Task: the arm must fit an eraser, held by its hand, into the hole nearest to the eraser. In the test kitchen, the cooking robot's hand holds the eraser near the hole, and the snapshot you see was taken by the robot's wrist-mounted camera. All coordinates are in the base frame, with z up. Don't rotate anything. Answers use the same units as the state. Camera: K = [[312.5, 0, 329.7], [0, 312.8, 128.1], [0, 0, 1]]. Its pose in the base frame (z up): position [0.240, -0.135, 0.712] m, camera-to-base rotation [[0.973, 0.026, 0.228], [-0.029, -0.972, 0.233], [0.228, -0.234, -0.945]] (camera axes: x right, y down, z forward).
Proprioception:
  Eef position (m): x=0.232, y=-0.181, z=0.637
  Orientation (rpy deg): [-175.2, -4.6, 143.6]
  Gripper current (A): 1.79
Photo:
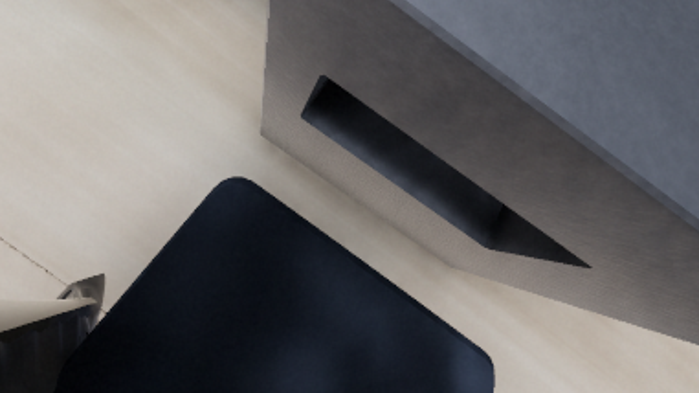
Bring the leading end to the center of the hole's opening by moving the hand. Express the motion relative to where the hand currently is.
x=0.017, y=0.014, z=0.001
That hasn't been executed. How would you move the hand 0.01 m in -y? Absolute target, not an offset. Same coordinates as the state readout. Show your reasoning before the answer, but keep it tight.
Now at x=0.232, y=-0.181, z=0.637
Move by x=0.000, y=-0.010, z=0.000
x: 0.232 + 0.000 = 0.232
y: -0.181 - 0.010 = -0.191
z: 0.637 + 0.000 = 0.637
Final answer: x=0.232, y=-0.191, z=0.637
